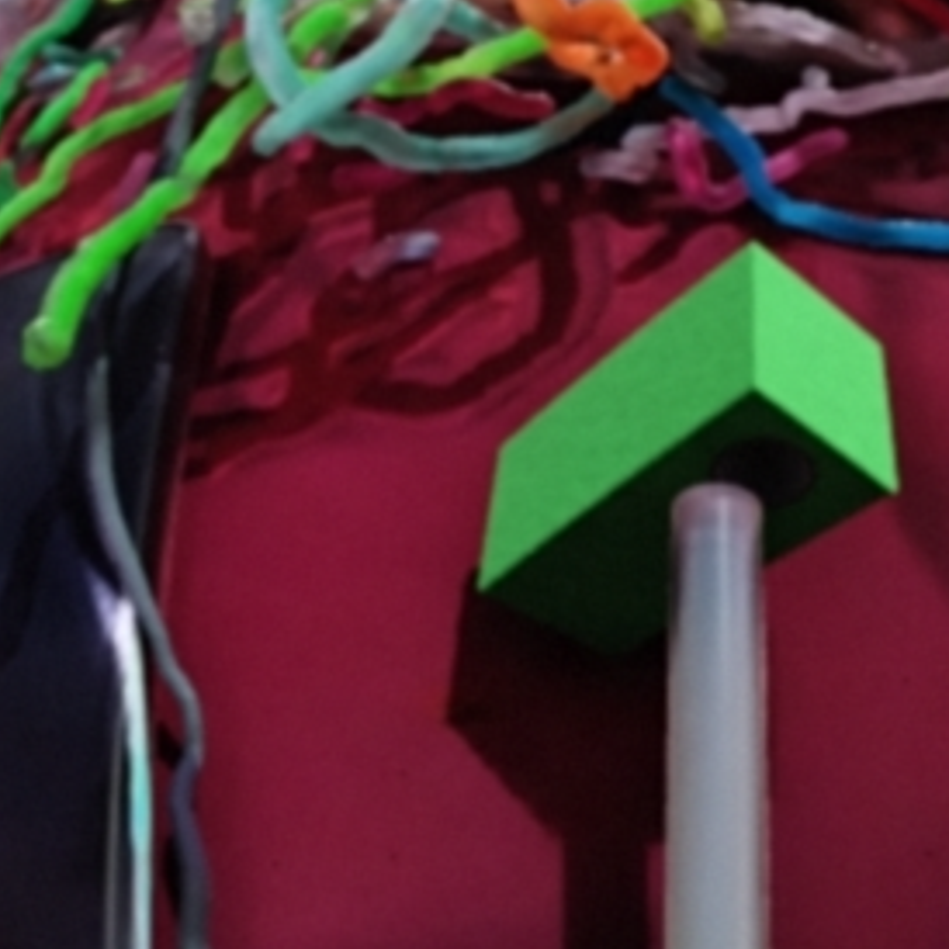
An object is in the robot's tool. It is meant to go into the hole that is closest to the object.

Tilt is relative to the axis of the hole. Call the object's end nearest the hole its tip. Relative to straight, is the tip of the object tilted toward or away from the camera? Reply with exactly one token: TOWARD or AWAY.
TOWARD
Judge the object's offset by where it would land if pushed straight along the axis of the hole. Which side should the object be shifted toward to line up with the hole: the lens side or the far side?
the lens side
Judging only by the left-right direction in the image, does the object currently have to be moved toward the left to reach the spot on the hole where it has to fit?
No
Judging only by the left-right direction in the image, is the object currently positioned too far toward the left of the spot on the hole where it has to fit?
Yes
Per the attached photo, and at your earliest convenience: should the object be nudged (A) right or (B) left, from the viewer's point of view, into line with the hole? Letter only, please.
A
